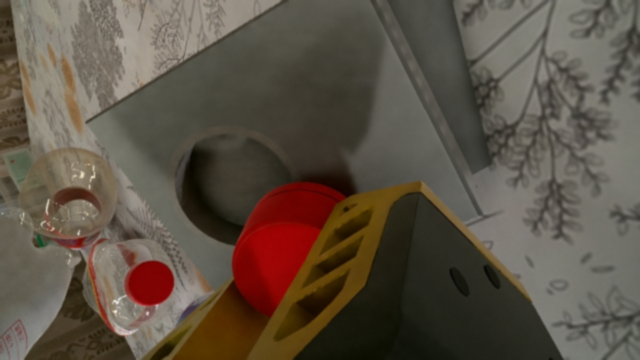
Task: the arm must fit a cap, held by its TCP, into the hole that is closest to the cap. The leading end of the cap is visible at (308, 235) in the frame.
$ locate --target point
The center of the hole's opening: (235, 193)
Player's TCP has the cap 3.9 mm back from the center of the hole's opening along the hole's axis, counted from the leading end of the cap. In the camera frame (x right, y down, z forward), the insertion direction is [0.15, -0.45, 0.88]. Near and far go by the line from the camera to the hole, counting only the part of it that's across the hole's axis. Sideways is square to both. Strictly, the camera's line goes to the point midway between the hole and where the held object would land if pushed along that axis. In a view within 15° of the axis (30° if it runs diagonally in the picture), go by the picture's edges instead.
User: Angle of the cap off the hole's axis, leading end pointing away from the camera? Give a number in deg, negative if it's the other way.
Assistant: 0

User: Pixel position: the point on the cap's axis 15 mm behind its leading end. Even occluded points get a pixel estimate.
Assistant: (296, 272)

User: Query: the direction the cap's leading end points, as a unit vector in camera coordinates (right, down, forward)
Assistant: [0.15, -0.45, 0.88]

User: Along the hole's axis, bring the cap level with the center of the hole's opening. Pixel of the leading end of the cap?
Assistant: (311, 226)

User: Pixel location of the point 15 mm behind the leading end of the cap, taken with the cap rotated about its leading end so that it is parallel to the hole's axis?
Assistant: (297, 272)
